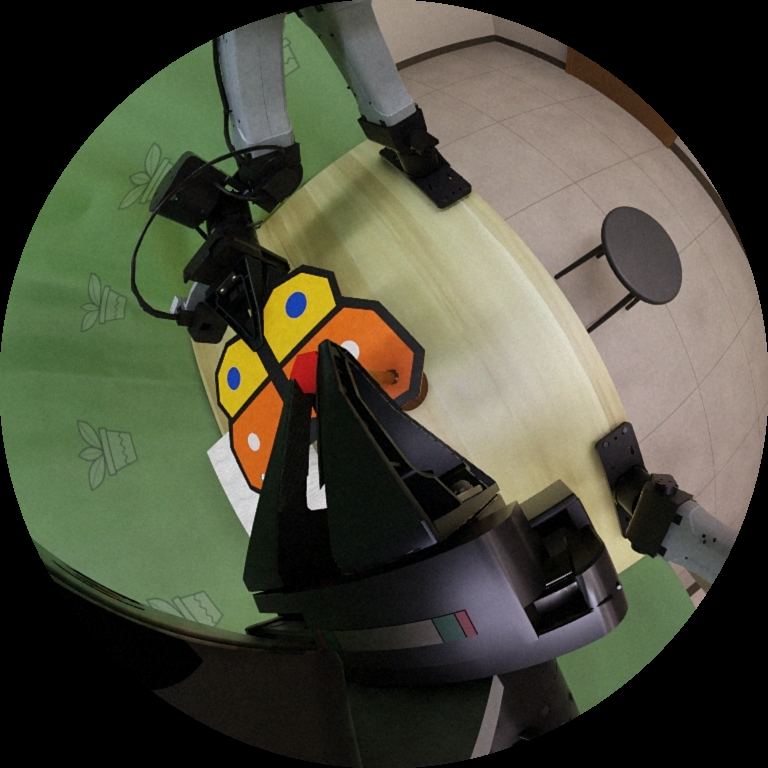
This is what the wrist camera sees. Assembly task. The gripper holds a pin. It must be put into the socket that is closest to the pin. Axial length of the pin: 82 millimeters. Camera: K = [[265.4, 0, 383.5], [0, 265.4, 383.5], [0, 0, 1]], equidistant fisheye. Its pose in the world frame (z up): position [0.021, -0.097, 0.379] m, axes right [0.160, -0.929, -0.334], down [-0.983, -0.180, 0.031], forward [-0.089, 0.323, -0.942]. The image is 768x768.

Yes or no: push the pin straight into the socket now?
No. Tilt the pin's tail end 2 deg toward the bottom of the picture and 3 deg nearer to the camera, pivoting on its leading end. Move the pin 1 mm nearer to the camera. Then slide it straight in.
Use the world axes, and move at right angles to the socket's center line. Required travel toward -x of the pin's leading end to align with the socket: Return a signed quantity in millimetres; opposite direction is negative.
-1
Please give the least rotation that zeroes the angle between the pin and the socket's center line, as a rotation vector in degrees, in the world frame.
[4, -1, 0]
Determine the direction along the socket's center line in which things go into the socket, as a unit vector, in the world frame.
[0.00, 0.00, -1.00]
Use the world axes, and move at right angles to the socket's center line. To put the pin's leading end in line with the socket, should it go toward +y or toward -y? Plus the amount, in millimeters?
-y, 1 mm
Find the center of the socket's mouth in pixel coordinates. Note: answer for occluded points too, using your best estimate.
(391, 377)
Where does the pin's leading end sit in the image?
(389, 378)
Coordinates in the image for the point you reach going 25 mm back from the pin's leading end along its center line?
(372, 377)
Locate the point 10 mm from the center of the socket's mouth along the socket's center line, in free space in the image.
(385, 377)
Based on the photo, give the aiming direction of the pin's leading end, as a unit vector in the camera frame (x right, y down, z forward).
[0.39, 0.00, 0.92]
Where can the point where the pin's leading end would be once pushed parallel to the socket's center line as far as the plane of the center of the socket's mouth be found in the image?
(389, 378)
